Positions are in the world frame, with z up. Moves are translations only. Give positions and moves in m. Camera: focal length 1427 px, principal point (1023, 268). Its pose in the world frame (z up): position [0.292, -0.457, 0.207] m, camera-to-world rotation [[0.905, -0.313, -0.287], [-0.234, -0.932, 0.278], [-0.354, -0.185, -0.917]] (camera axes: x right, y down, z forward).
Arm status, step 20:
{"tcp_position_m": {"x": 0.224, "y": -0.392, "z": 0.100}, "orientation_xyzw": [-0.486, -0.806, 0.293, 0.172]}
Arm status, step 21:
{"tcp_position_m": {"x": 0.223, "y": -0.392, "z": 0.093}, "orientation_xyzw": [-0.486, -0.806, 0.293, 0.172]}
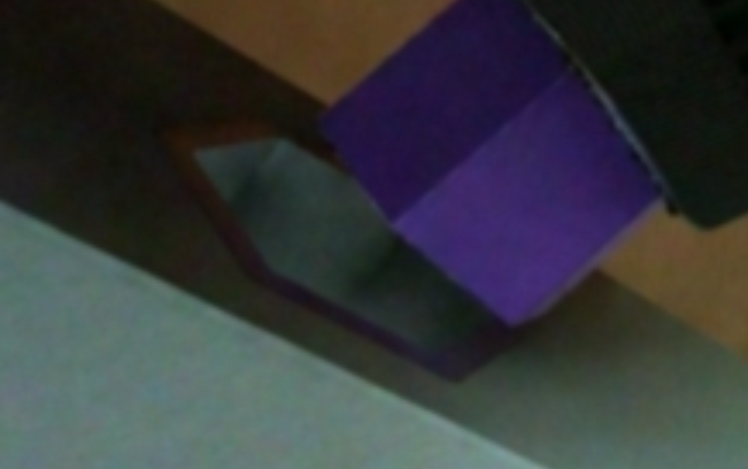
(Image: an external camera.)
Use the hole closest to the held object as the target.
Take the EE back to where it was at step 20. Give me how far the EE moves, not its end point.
{"x": 0.001, "y": 0.000, "z": 0.007}

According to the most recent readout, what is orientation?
[-0.486, -0.806, 0.293, 0.172]

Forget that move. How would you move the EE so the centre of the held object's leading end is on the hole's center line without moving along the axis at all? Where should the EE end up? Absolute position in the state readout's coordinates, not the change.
{"x": 0.223, "y": -0.392, "z": 0.099}

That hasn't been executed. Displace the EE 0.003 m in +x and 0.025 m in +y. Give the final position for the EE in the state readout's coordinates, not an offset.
{"x": 0.226, "y": -0.367, "z": 0.093}
